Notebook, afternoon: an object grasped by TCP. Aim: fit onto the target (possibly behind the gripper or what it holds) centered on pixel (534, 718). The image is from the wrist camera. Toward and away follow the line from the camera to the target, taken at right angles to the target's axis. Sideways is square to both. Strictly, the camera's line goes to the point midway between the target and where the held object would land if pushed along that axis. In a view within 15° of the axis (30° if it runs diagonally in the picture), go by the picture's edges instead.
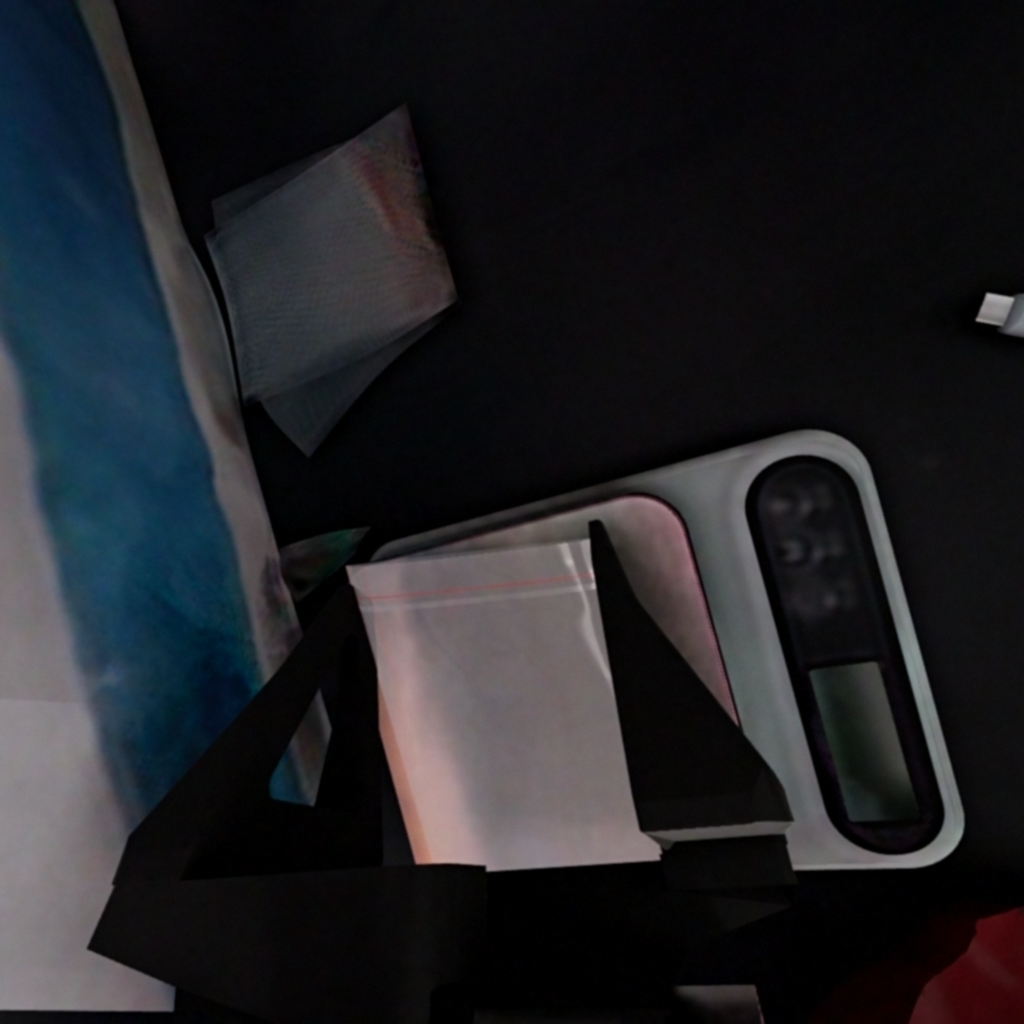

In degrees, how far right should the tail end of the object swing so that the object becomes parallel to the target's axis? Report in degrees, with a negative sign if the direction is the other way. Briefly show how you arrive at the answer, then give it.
Leading end at [511, 721]
10 mm back along its center line: [503, 739]
If it were straight, that would be at [500, 738]
The difference has a component of 2.8 px right
At about 3.64 px/mm, that's 2.8 / 3.64 = 0.8 mm
Its tail end leans asin(0.8 / 10) = 5° that way, so its leading end points left
So: -5

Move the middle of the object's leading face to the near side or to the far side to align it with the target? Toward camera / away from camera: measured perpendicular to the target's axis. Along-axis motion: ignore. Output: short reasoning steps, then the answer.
Leading end at [511, 721], target at [534, 718]
Gap along the axis ≈ 15.6 mm
Pushed straight on, it lands at [526, 698]
Its miss has a component of 11.5 px to the near side
Scale that way ≈ 2.73 px/mm
Offset = 11.5 / 2.73 = 4.2 mm
So: far side

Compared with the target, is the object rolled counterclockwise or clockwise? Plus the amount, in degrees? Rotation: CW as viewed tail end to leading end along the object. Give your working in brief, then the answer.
Across its leading end, its midline runs from [395, 738] to [643, 702]
Matched to the target, that would run from [396, 739] to [643, 700]
So it's rolled about 1° clockwise
So: clockwise, 1 deg
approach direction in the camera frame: [0.31, -0.09, 0.95]
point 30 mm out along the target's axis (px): [504, 770]
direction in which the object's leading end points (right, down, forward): [0.23, -0.11, 0.97]
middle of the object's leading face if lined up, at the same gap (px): [520, 743]
